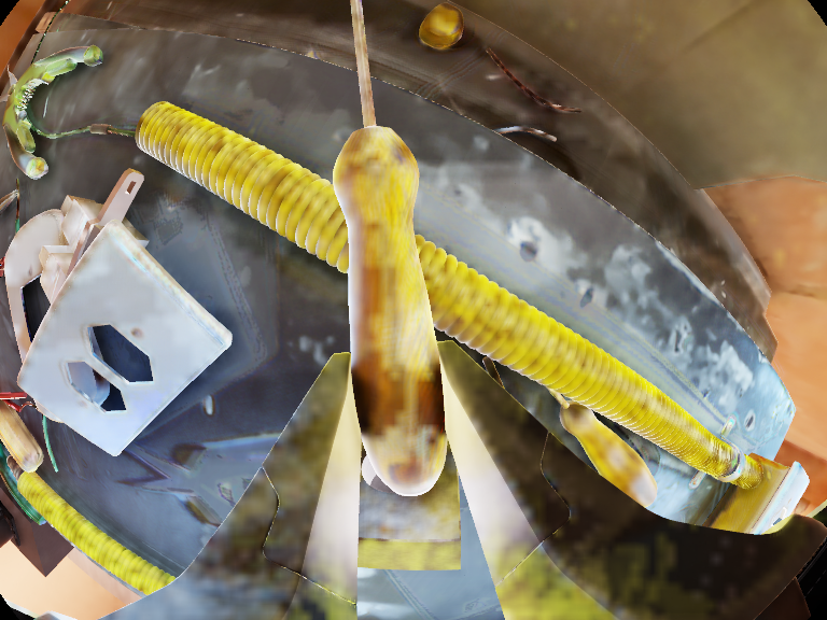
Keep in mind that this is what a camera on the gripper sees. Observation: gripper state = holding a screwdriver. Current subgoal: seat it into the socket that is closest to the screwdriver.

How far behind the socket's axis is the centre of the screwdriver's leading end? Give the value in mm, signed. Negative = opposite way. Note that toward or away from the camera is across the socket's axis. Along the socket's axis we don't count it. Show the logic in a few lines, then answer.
Leading end at (414, 482), socket at (399, 464)
Gap along the axis ≈ 1.8 mm
Pushed straight in, it lands at (414, 485)
Its miss has a component of 23.6 px toward the viewer
Scale that way ≈ 2.66 px/mm
Offset = 23.6 / 2.66 = 8.9 mm
Final answer: -8.9
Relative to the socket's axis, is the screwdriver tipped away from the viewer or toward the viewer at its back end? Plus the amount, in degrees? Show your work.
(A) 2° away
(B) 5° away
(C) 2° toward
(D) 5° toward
If it were straight, the screwdriver would be seen about 35° from end-on
It's seen about 40° from end-on
Its back end leans 40 - 35 = 5° away from the viewer, so its leading end points toward the viewer
Final answer: B
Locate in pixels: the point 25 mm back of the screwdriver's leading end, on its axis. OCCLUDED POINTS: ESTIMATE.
(402, 415)
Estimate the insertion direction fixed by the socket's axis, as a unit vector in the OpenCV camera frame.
[0.10, 0.89, 0.45]
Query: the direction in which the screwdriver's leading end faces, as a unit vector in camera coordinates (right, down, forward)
[0.11, 0.92, 0.37]
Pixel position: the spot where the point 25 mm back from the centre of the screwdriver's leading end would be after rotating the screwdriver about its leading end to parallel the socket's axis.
(403, 421)
